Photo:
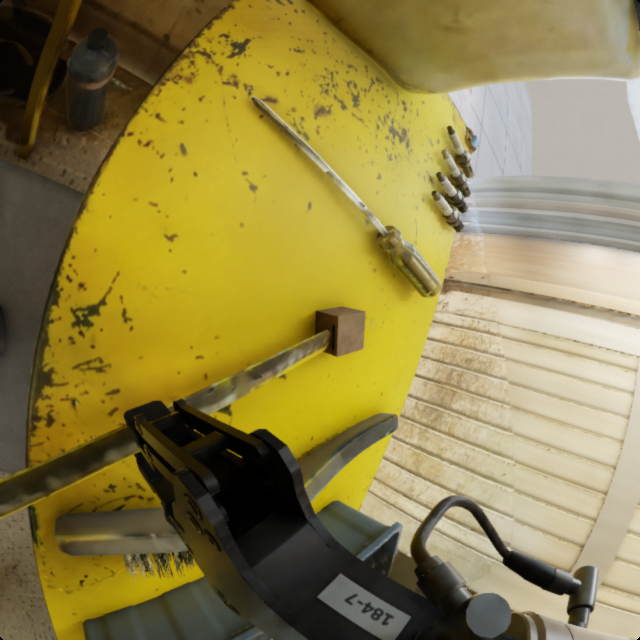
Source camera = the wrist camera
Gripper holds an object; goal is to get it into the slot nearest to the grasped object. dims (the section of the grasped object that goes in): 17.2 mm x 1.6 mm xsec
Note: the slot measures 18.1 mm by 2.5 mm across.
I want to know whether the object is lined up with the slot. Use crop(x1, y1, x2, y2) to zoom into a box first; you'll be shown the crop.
crop(250, 280, 360, 390)
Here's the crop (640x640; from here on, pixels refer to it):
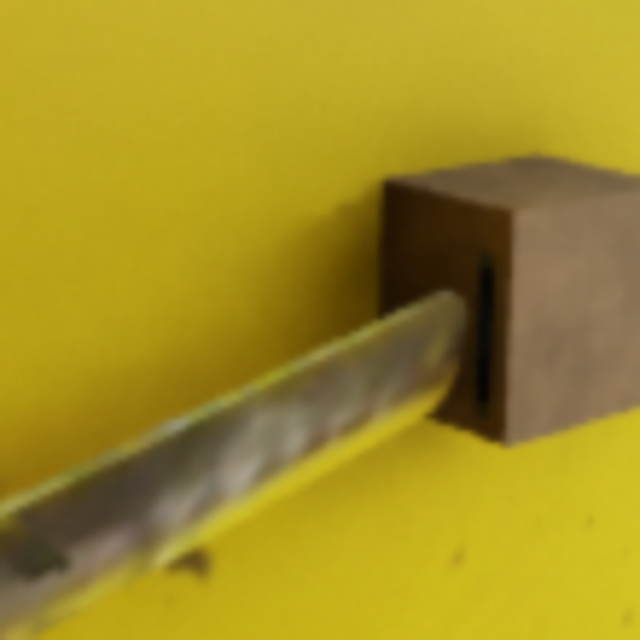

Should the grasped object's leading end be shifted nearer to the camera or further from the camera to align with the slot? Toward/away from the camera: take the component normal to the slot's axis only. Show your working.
Leading end at x=458, y=339, slot at x=484, y=336
Gap along the axis ≈ 2.2 mm
Pushed straight in, it lands at x=470, y=336
Its miss has a component of 14.0 px further from the camera
Scale that way ≈ 5.13 px/mm
Offset = 14.0 / 5.13 = 2.7 mm
=> Nearer

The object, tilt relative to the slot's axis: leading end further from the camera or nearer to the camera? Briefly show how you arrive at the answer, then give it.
If it were straight, the object would be seen about 48° from end-on
It's seen about 36° from end-on
Its rear end leans 48 - 36 = 12° nearer to the camera, so its leading end points further from the camera
=> Further

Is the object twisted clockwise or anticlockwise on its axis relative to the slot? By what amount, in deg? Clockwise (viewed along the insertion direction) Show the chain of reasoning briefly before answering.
Across its leading end, its midline runs from x=451, y=381 to x=466, y=297
Matched to the slot, that would run from x=458, y=383 to x=458, y=295
So it's rolled about 11° clockwise
=> Clockwise, 11 degrees
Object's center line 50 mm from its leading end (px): x=217, y=465
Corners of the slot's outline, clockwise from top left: x=480, y=266, x=493, y=270, x=489, y=404, x=476, y=399
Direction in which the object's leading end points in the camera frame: [0.55, -0.23, 0.80]
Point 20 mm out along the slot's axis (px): x=368, y=364
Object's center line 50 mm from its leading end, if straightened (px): x=137, y=415
